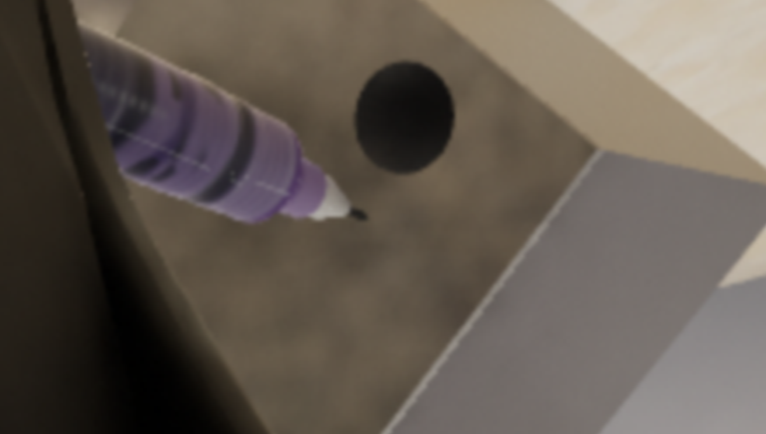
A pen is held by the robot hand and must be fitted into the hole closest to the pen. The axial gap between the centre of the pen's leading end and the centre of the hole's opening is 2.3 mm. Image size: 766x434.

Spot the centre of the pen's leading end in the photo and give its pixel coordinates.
(366, 218)
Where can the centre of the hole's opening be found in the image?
(403, 117)
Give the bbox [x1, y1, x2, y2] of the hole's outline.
[354, 61, 454, 173]
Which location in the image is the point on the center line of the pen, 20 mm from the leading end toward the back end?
(223, 154)
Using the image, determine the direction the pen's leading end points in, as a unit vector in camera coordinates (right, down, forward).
[0.72, 0.36, 0.60]
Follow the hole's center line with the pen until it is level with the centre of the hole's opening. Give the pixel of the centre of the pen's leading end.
(379, 220)
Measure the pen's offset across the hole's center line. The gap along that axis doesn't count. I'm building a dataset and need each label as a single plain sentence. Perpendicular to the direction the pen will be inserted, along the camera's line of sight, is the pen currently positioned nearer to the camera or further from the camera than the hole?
It is positioned further from the camera.
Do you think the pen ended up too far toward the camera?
No
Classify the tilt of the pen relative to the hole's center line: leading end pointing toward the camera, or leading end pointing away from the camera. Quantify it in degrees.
Toward, 8 deg
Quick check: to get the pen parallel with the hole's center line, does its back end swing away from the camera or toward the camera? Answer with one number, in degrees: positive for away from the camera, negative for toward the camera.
-8
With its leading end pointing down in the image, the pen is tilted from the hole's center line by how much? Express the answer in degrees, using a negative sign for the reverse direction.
11
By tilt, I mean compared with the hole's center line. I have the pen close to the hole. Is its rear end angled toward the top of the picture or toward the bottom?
Top
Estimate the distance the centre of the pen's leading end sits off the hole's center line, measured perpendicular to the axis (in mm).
10 mm
